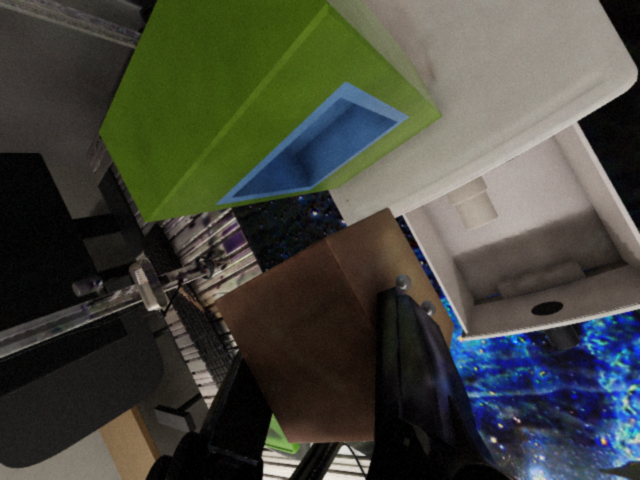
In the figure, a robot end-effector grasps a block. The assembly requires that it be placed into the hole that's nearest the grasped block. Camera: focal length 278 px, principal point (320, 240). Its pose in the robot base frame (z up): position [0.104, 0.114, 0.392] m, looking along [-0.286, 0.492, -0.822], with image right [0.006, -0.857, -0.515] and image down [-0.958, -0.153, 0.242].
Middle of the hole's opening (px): (320, 157)
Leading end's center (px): (308, 249)
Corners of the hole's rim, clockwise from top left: (230, 197), (340, 97), (398, 122), (311, 186)
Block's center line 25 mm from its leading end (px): (338, 304)
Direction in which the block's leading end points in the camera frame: [-0.48, -0.88, 0.03]
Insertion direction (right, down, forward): [-0.48, -0.88, 0.04]
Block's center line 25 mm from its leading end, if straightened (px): (337, 304)
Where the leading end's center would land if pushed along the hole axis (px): (269, 178)
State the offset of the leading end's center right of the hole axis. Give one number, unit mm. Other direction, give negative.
-23.3
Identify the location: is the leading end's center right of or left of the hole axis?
Left
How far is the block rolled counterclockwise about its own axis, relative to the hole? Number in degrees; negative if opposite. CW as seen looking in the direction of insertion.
-1
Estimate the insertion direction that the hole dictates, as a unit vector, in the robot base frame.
[0.83, 0.56, 0.00]
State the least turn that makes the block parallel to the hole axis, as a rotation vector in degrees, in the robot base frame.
[0, 0, 0]
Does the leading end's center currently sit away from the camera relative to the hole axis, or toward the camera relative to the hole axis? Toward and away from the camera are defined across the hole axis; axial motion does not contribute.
Toward
